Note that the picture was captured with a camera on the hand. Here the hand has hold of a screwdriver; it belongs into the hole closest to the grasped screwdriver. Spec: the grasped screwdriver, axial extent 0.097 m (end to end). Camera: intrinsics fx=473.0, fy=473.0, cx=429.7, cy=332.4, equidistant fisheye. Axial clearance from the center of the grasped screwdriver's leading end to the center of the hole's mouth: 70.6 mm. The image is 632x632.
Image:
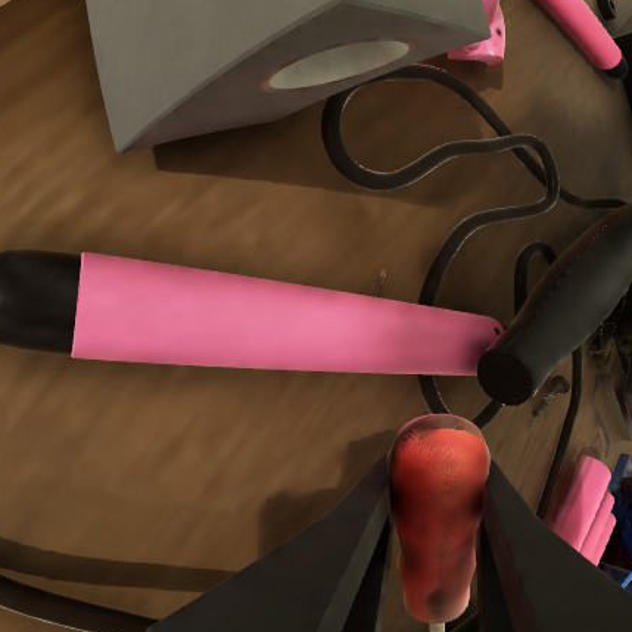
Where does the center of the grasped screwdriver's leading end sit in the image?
(438, 428)

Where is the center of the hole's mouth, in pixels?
(339, 65)

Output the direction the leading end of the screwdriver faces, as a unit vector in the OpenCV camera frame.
[-0.01, -0.91, -0.41]

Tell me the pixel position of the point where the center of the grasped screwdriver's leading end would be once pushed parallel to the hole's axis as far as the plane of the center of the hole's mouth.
(337, 65)

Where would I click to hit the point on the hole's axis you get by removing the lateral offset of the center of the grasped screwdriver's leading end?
(439, 427)

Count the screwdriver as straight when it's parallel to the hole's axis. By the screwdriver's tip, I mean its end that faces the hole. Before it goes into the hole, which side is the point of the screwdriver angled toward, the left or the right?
It's angled toward the right.

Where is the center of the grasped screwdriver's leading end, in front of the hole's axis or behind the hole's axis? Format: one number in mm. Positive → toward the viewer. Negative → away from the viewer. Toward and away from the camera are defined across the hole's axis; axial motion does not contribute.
+0.1

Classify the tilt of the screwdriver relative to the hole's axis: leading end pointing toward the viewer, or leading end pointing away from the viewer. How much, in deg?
toward, 4 degrees

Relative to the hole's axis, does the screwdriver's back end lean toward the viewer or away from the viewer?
away
